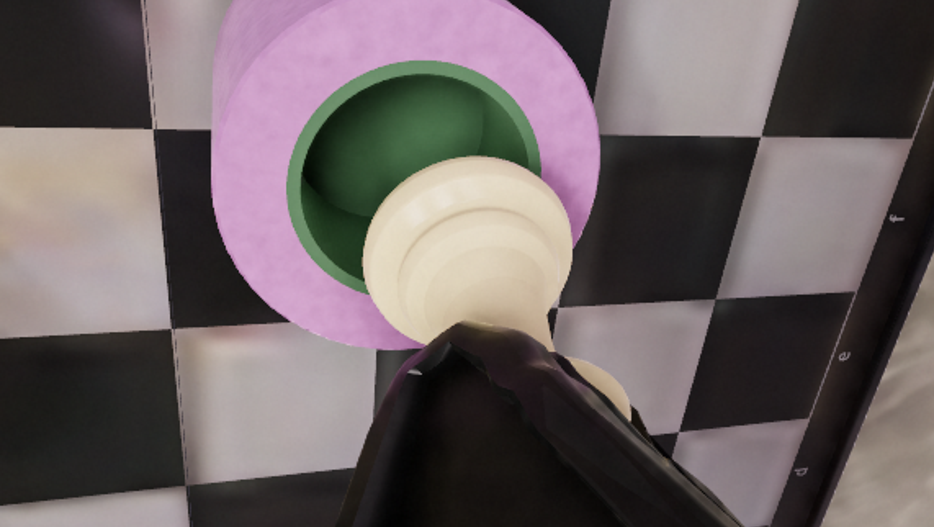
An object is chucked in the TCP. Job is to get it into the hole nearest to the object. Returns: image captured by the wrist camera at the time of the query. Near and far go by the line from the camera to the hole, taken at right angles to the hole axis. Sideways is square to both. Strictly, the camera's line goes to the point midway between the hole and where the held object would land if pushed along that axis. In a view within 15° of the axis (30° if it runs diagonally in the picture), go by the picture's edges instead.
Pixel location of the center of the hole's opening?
[419, 189]

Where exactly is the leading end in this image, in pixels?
[465, 247]

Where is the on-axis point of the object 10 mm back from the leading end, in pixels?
[483, 293]

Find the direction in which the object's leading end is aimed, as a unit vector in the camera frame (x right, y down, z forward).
[-0.23, -0.55, 0.80]

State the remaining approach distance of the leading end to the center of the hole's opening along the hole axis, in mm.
1.7 mm

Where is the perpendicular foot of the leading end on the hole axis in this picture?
[422, 194]

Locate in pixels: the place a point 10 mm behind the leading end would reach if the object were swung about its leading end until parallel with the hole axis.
[488, 288]

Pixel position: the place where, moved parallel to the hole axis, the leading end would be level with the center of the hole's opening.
[462, 241]

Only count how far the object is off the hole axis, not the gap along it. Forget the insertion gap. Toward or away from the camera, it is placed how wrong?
Too far away from the camera

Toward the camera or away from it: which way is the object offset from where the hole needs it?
Away

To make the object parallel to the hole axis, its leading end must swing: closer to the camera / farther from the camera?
Farther

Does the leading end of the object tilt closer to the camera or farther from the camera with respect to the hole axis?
Closer

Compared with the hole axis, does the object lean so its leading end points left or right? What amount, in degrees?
Right, 4°
